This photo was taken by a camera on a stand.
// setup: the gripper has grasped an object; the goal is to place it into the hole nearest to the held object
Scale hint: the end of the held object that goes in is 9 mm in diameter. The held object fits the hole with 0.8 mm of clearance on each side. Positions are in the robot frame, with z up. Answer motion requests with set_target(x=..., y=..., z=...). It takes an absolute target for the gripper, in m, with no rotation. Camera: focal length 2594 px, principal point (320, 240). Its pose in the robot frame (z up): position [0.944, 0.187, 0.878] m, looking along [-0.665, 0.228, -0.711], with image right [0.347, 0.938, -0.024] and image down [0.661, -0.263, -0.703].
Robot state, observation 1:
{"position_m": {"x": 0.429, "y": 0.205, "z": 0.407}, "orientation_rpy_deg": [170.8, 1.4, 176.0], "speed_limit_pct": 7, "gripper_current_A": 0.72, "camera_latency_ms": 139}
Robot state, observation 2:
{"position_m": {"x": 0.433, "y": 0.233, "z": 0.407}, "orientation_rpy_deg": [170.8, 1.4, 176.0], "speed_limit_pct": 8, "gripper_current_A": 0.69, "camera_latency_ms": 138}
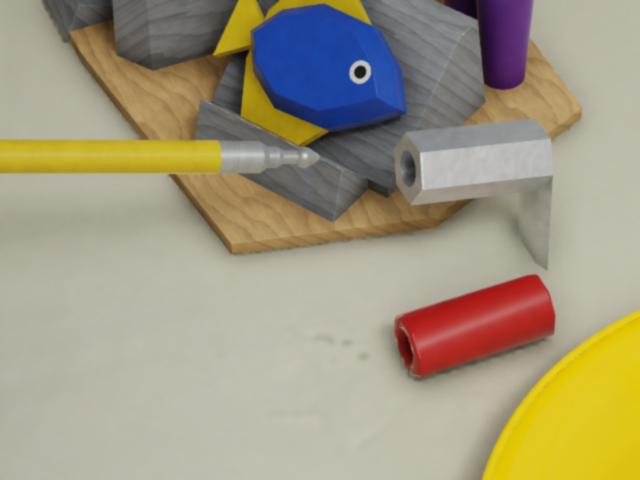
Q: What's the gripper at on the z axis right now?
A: 0.407 m

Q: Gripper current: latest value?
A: 0.69 A

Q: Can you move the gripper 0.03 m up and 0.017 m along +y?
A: set_target(x=0.433, y=0.250, z=0.437)

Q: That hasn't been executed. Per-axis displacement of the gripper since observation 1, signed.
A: {"x": 0.004, "y": 0.028, "z": 0.000}
